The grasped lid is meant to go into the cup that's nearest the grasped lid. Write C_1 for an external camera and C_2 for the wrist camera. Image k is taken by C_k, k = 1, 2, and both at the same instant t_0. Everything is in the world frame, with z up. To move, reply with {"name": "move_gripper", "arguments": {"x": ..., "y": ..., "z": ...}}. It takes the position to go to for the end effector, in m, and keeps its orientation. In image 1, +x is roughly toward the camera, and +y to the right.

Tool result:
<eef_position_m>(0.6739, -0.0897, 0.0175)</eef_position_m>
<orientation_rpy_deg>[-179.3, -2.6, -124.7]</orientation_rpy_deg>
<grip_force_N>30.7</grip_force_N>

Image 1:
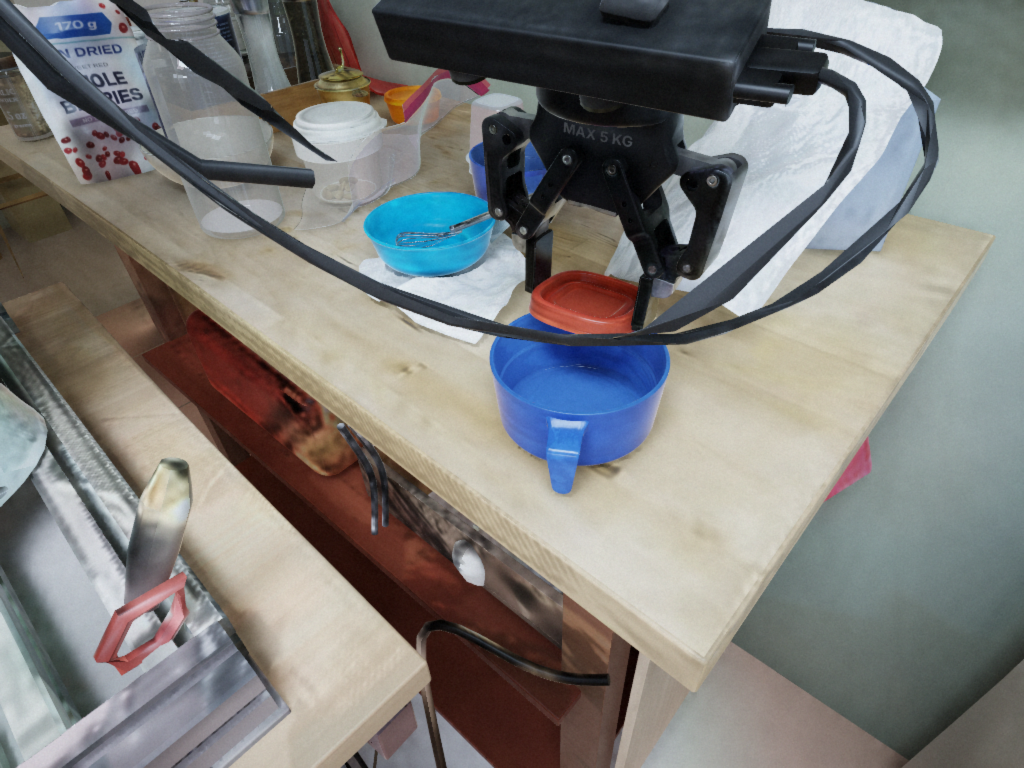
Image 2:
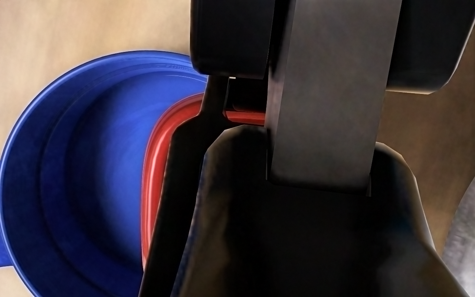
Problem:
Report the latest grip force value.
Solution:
30.7 N
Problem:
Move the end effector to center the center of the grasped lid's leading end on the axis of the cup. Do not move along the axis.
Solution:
{"name": "move_gripper", "arguments": {"x": 0.7049, "y": -0.0997, "z": 0.0175}}
